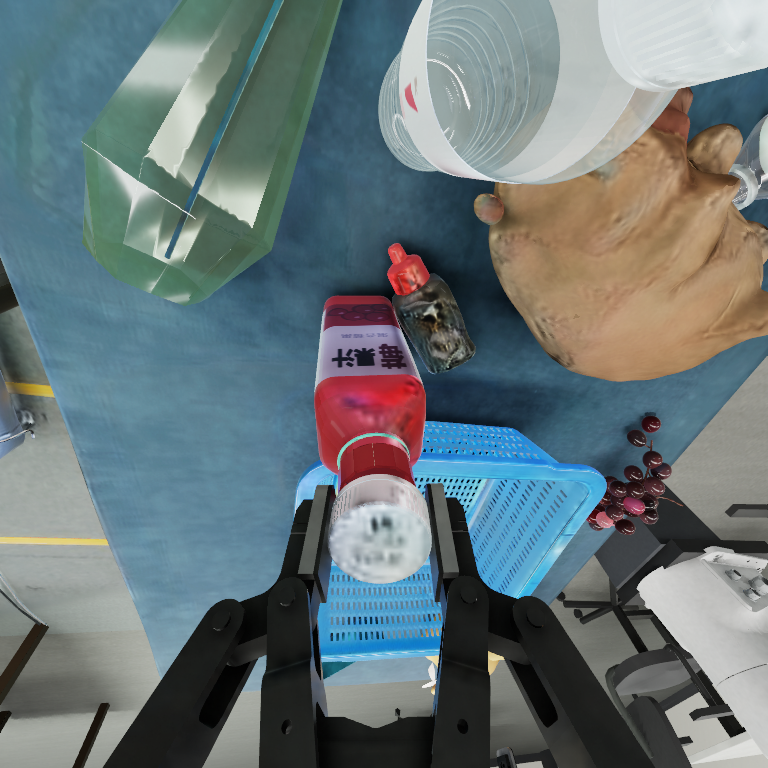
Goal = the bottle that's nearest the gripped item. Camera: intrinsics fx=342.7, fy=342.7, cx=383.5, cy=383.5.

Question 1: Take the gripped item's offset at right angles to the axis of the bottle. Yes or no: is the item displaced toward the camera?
No

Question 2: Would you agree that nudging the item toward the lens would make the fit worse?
No

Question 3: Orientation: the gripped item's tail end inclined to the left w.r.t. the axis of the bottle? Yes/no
yes

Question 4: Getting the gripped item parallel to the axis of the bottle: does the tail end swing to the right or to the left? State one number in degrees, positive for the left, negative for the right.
-5

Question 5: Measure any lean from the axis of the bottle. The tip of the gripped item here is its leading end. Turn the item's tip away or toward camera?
toward

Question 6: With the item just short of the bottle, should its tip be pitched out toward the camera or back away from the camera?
Out toward the camera
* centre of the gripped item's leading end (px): [380, 514]
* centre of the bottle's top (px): [377, 492]
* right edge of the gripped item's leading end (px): [428, 511]
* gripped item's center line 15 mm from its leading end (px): [379, 542]
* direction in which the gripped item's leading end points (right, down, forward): [0.00, -0.34, 0.94]
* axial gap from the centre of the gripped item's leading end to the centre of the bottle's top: 9.5 mm
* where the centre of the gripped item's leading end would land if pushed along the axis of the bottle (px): [377, 496]
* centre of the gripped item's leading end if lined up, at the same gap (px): [379, 511]
